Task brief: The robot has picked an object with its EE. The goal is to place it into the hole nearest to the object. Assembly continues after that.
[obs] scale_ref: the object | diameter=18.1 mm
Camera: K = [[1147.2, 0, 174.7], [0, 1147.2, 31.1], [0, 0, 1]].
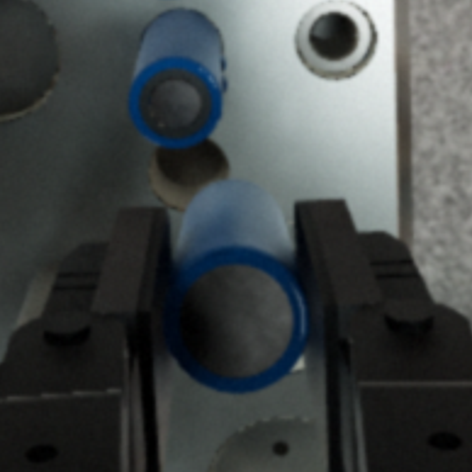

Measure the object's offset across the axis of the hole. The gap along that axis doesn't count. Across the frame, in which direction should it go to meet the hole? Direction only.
left
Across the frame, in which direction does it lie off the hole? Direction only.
right
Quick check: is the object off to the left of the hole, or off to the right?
It's off to the right.
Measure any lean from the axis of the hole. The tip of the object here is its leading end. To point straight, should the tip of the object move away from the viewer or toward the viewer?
toward
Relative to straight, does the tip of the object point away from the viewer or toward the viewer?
away
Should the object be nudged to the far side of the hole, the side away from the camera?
Yes
